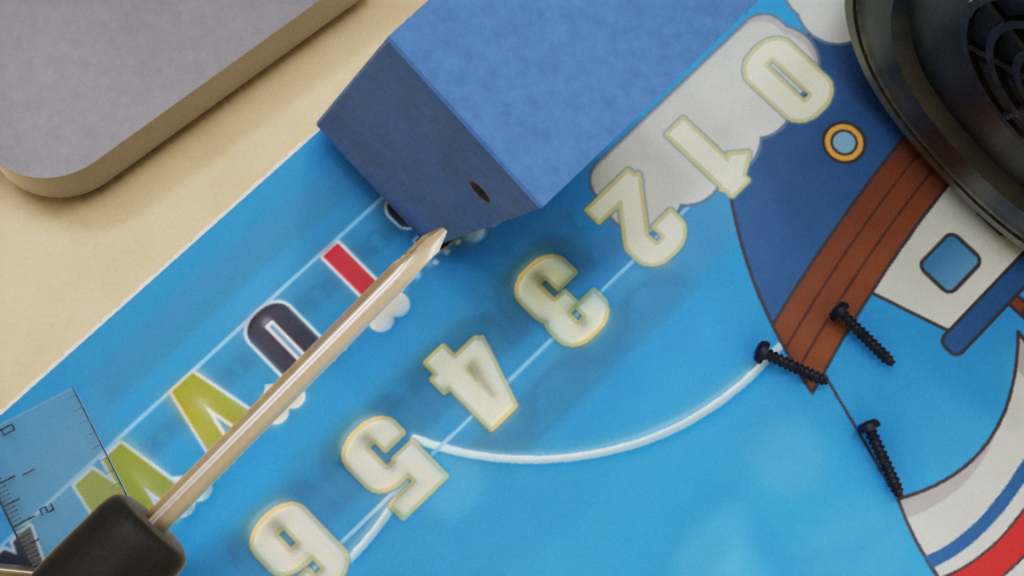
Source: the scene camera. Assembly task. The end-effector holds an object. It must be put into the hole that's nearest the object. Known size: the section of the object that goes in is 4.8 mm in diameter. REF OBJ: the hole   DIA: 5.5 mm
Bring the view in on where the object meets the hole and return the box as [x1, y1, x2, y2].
[300, 140, 550, 390]
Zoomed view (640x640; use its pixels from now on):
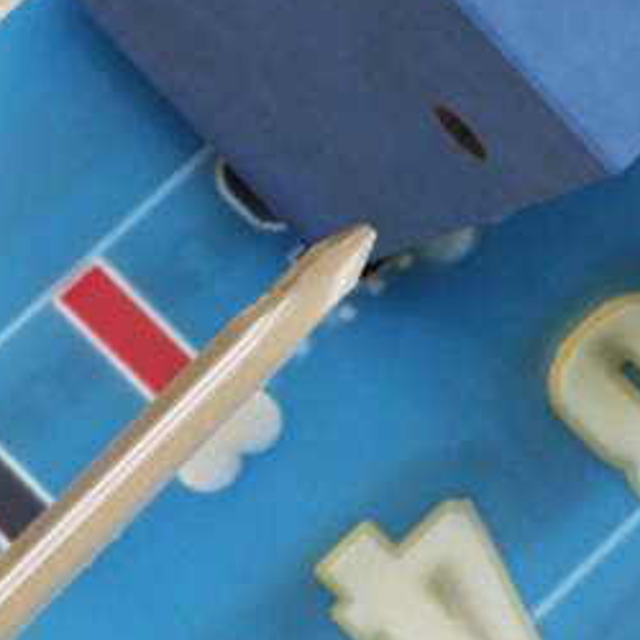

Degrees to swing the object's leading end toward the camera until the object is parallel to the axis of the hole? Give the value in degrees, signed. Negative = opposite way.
-6

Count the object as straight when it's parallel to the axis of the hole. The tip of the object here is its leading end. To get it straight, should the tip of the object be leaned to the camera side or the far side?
Lean it 6° to the far side.

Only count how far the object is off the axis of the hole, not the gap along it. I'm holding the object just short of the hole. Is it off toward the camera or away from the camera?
It's off toward the camera.
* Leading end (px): (370, 228)
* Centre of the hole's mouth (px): (460, 132)
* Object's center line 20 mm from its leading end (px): (170, 430)
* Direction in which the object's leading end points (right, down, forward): [0.69, -0.71, 0.10]
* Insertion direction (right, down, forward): [0.70, -0.68, 0.20]
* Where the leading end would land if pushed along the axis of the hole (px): (475, 128)
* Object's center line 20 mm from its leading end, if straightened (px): (165, 422)
